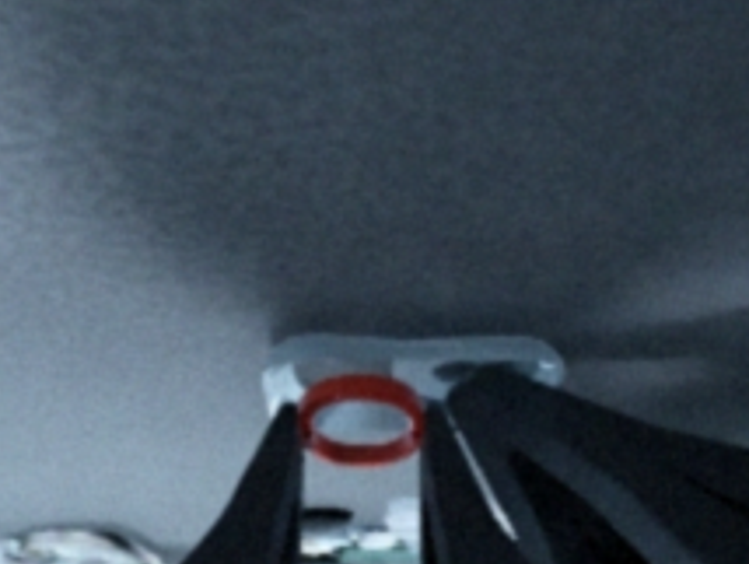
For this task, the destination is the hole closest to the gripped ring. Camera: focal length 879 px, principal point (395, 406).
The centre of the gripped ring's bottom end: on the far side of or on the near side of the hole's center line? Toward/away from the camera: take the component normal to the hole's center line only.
Near side
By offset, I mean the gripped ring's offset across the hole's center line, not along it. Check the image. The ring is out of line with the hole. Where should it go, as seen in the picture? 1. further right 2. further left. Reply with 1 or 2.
1
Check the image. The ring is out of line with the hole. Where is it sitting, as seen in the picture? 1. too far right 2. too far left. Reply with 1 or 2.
2
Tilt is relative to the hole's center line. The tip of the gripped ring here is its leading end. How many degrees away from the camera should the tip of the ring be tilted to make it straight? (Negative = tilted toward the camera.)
-7°
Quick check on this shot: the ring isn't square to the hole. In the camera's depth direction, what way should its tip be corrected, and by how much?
Toward the camera, 7°
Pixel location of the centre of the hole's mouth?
(410, 397)
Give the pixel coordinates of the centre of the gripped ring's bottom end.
(361, 413)
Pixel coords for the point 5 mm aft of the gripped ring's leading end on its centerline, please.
(361, 440)
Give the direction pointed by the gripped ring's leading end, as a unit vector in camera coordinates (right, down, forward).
[-0.01, -0.88, 0.47]
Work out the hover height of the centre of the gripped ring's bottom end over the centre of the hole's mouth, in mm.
7
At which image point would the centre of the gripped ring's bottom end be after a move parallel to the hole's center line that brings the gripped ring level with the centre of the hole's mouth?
(361, 378)
